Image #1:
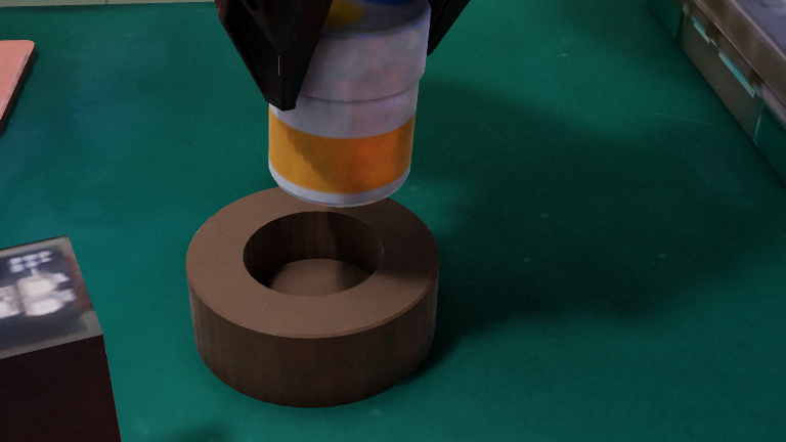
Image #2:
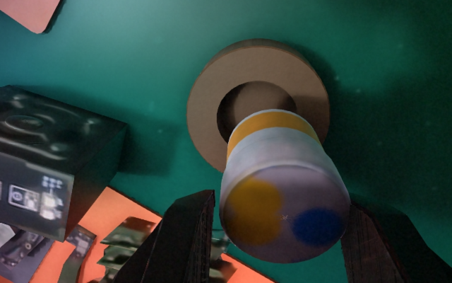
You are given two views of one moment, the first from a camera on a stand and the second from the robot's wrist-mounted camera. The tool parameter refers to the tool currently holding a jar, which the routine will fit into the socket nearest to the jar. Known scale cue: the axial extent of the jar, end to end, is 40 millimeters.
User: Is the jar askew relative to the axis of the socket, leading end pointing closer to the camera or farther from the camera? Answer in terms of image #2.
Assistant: Closer

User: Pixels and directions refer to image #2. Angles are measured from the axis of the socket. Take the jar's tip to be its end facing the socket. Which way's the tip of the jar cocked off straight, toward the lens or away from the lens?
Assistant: Toward

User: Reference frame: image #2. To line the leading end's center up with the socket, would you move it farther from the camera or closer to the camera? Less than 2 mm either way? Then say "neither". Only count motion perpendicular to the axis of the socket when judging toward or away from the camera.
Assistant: Closer

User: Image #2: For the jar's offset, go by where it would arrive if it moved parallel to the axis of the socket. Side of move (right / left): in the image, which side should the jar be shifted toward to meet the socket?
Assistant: Left

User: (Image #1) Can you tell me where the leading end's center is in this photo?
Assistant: [339, 168]

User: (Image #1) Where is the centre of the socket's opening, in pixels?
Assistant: [313, 251]

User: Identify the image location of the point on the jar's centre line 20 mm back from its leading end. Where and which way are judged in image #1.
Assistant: [343, 87]

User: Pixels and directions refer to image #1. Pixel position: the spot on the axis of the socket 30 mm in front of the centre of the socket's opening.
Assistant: [311, 139]

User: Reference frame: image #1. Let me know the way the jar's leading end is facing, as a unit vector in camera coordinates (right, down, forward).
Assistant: [-0.07, 0.81, 0.59]

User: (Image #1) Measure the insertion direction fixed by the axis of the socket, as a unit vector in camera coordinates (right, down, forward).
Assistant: [-0.03, 0.81, 0.58]

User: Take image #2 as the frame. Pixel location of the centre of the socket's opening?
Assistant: [257, 119]

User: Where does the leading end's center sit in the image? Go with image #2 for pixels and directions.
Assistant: [272, 148]

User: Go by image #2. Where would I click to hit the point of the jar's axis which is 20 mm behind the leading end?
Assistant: [276, 178]

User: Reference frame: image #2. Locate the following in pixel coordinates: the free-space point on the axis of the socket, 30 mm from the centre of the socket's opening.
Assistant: [256, 150]

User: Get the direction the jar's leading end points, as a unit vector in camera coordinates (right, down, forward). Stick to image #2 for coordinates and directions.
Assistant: [0.06, -0.43, 0.90]

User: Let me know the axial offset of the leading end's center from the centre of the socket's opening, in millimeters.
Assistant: 22

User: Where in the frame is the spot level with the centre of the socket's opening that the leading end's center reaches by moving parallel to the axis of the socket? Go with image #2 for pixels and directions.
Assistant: [270, 126]

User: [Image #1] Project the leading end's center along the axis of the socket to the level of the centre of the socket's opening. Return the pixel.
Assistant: [340, 247]

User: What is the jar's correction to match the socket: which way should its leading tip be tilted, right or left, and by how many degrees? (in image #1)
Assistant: Right, 2 degrees

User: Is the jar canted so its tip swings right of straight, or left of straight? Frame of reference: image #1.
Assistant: Left
